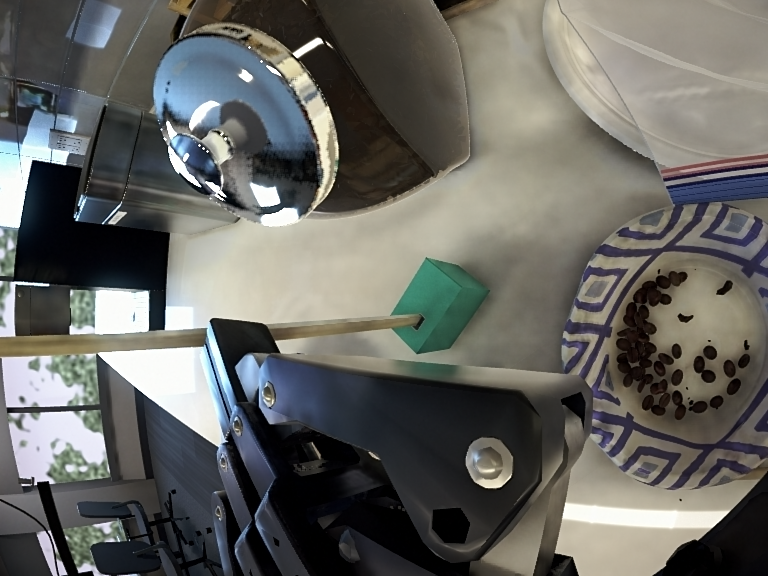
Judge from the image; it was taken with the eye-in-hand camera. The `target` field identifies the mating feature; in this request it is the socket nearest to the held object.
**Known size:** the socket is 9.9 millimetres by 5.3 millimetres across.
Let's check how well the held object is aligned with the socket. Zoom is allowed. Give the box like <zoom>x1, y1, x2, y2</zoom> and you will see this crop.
<zoom>360, 260, 460, 360</zoom>
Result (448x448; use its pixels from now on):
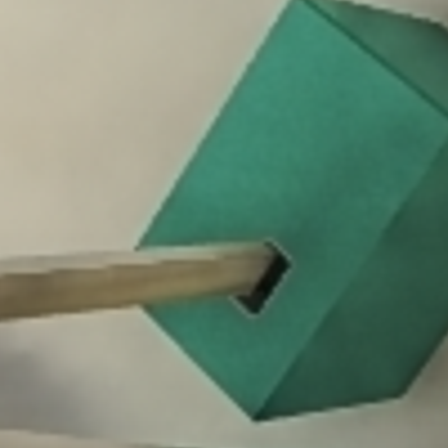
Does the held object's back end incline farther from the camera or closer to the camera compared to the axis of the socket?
closer
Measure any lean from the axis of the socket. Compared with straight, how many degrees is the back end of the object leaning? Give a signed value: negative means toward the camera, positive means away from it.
-3°
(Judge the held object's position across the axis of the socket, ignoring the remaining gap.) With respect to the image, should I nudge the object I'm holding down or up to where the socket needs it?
down
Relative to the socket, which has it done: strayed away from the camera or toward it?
toward
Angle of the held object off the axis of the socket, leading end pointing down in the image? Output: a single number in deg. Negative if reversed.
-2
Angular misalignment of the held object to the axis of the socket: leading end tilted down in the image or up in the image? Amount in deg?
up, 2°
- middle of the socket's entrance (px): (260, 278)
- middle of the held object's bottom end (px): (256, 267)
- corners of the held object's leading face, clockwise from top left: (262, 239), (277, 252), (249, 294), (235, 281)
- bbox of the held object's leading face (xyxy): [235, 239, 277, 294]
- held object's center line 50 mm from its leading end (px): (33, 290)
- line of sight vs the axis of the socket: 33°
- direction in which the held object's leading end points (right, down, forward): [0.57, 0.02, 0.82]
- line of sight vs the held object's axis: 30°
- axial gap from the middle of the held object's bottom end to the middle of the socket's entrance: 4.0 mm
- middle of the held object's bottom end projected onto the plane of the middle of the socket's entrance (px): (272, 266)
